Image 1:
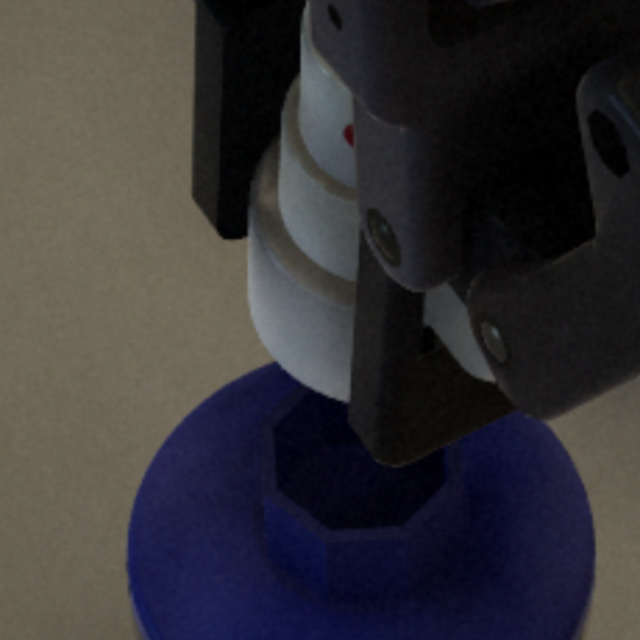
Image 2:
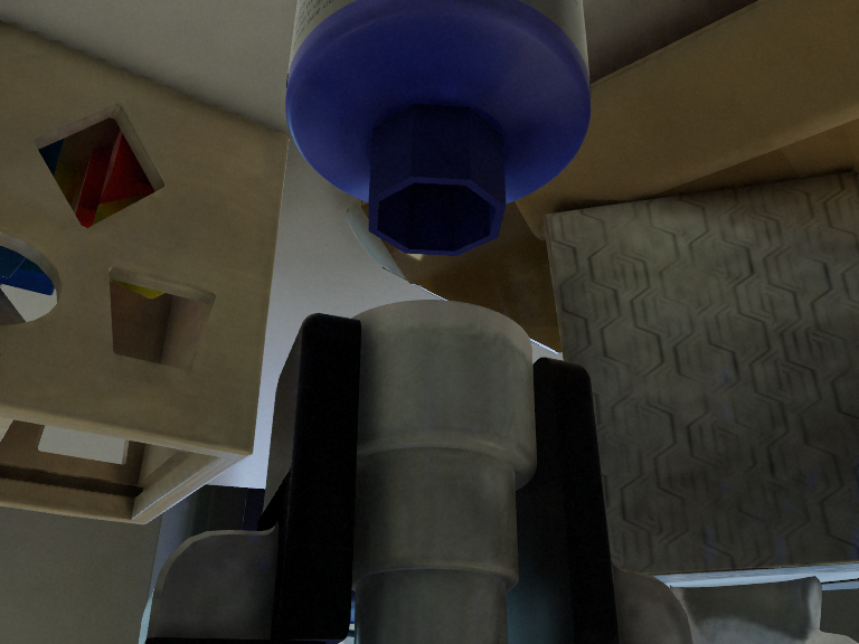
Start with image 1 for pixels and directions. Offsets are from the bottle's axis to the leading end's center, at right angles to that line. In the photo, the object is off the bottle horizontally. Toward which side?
The right side
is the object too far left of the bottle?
no
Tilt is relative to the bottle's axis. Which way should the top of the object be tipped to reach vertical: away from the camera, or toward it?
toward
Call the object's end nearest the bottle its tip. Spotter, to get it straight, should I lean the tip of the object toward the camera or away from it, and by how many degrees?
Away from the camera, 2°
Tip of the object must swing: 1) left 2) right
2
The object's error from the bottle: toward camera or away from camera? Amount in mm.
Away from camera, 4.1 mm.
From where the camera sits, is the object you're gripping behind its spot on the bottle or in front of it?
Behind
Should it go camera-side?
Yes.
